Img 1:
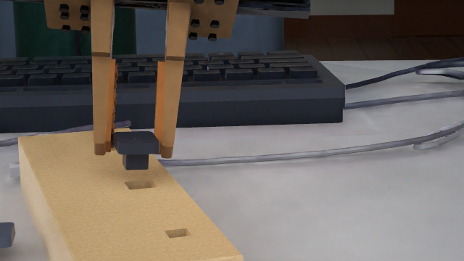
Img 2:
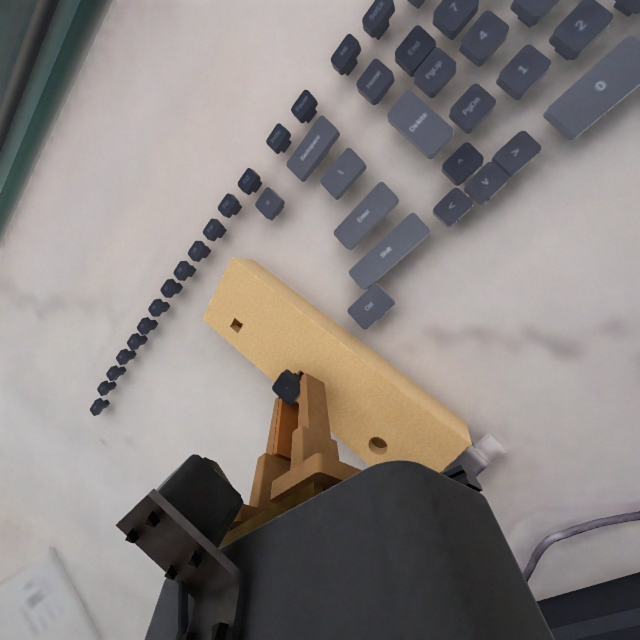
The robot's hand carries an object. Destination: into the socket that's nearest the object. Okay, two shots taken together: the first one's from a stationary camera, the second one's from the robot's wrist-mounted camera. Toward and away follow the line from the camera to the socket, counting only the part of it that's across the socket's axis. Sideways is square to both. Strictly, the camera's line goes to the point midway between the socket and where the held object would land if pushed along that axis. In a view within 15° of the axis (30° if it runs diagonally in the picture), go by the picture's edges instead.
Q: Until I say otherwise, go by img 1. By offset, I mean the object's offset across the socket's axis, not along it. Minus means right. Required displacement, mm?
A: -1.8 mm
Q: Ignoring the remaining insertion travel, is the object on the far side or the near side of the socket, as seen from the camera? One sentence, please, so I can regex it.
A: It is on the near side.
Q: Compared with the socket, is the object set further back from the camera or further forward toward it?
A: Further forward
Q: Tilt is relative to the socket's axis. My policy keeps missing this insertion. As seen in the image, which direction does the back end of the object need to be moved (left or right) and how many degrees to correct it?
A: Left, 4 degrees
